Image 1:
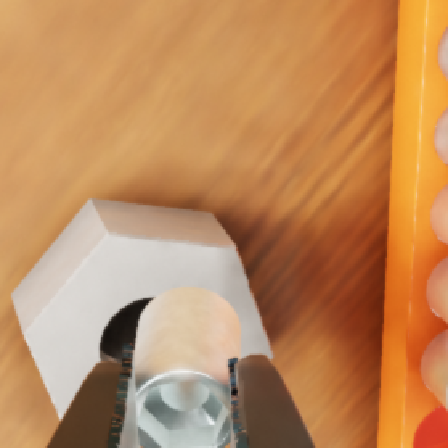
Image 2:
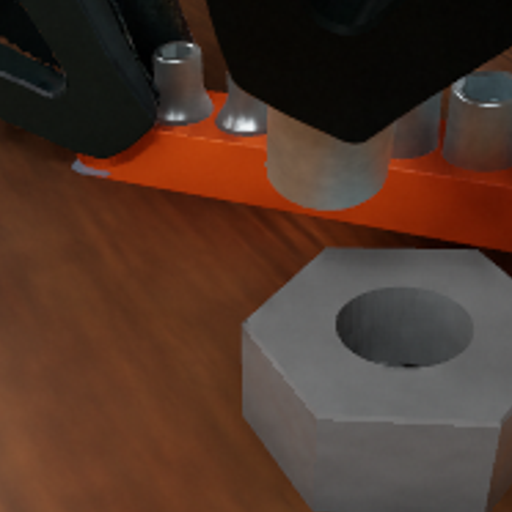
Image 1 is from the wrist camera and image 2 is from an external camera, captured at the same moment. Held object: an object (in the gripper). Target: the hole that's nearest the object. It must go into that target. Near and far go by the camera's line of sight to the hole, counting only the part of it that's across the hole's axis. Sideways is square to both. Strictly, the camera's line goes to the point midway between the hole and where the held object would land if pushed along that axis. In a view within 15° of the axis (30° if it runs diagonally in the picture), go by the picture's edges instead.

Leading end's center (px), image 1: (189, 329)
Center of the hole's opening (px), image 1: (152, 347)
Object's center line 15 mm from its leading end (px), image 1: (186, 393)
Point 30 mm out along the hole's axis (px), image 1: (199, 440)
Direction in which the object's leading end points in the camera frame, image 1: [0.04, -0.53, 0.84]
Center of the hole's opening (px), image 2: (403, 325)
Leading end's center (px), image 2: (326, 168)
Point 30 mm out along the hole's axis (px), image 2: (428, 98)
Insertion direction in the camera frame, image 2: [0.11, 0.74, 0.66]
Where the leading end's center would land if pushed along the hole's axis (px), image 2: (320, 300)
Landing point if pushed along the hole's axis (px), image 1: (159, 277)
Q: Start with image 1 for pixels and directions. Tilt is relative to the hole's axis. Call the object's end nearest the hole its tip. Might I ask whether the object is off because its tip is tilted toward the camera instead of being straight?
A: Yes
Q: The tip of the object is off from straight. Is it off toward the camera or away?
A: toward
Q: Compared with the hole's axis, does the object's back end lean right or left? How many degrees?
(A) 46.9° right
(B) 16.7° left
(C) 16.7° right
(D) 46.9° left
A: B
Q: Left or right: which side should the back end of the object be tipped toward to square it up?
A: Right
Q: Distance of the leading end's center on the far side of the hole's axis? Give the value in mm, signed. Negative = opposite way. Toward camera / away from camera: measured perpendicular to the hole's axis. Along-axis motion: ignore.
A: -9
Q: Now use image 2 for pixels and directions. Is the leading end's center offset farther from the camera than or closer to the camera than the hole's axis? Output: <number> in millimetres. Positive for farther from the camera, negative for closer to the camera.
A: 4
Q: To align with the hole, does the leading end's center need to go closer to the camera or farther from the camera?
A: Closer
